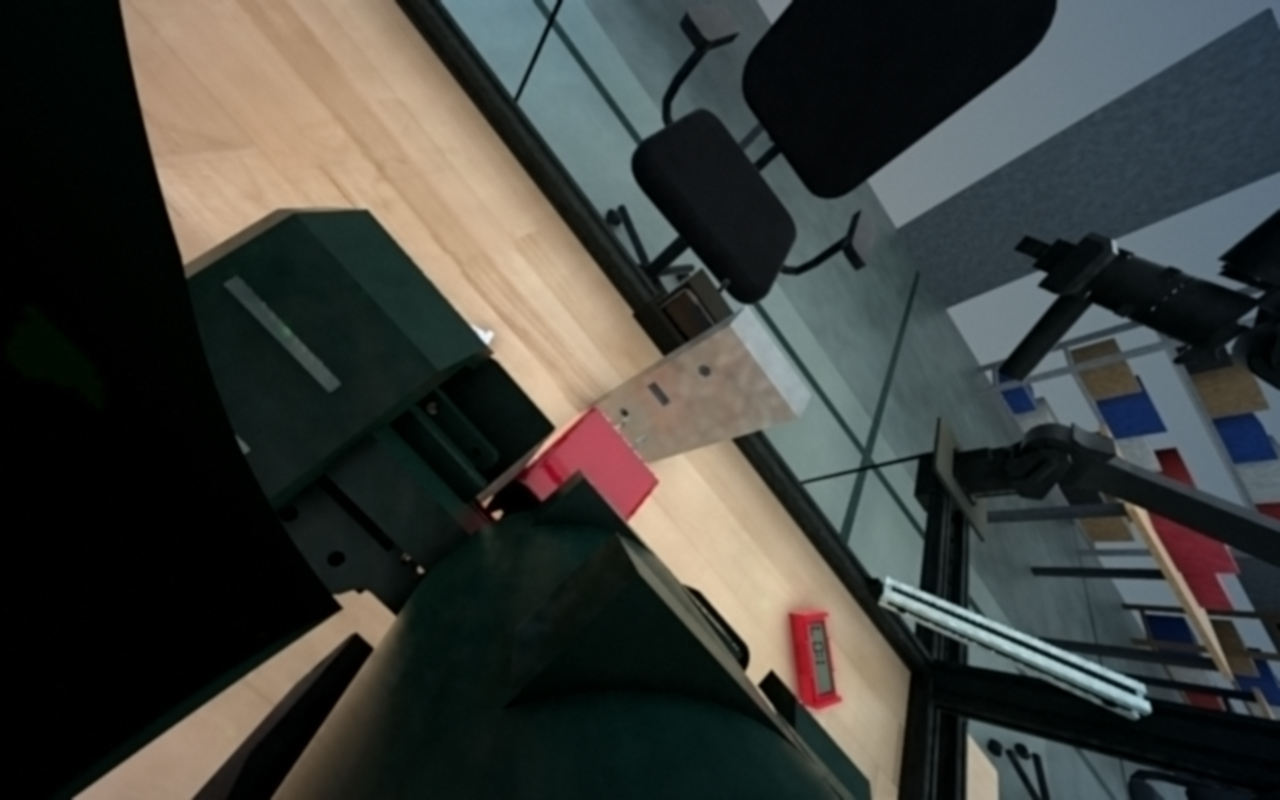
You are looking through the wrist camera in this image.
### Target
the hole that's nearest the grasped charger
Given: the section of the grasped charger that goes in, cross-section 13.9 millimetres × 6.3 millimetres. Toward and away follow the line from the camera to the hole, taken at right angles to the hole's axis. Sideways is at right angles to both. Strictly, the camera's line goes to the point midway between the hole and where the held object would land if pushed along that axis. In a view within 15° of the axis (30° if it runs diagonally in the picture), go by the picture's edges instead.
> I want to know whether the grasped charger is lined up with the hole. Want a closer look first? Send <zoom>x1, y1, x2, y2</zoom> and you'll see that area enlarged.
<zoom>550, 330, 710, 490</zoom>
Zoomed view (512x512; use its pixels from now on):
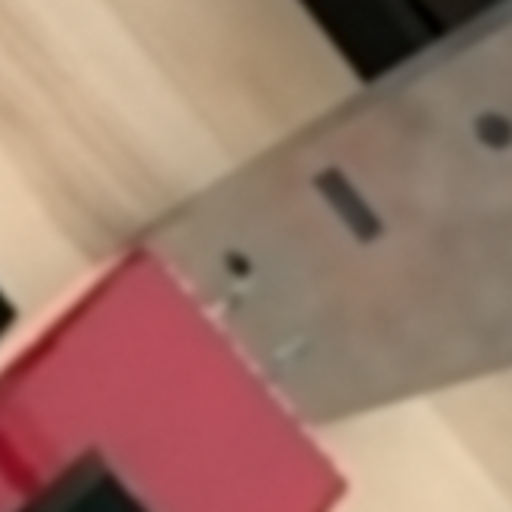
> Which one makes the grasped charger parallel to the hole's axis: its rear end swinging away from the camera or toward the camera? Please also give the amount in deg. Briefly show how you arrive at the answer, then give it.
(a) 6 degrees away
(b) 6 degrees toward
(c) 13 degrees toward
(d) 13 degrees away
Leading end at (275, 312)
30 mm back along its center line: (151, 443)
If it were straight, that would be at (162, 441)
The difference has a component of 10.2 px away from the camera
At about 3.27 px/mm, that's 10.2 / 3.27 = 3.1 mm
Its rear end leans asin(3.1 / 30) = 6° that way, so its leading end points toward the camera
=> b
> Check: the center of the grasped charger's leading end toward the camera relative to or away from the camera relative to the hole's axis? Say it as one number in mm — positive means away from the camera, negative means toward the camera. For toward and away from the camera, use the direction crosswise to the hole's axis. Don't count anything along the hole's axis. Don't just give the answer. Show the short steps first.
Leading end at (275, 312), hole at (349, 205)
Gap along the axis ≈ 24.4 mm
Pushed straight in, it lands at (353, 224)
Its miss has a component of 11.0 px away from the camera
Scale that way ≈ 3.89 px/mm
Offset = 11.0 / 3.89 = 2.8 mm
=> 2.8
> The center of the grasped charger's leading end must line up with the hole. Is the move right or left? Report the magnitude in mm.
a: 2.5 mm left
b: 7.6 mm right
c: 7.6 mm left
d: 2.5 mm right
a
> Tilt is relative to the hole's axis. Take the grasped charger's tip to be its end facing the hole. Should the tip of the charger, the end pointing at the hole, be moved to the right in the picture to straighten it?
No
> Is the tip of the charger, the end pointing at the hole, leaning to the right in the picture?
Yes
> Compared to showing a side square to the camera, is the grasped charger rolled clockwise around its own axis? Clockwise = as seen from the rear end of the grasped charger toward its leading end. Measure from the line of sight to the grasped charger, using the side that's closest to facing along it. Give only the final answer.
Yes
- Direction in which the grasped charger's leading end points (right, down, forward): [0.59, -0.60, 0.54]
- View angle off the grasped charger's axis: 61 degrees
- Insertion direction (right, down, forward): [0.53, -0.57, 0.63]
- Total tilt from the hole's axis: 6 degrees
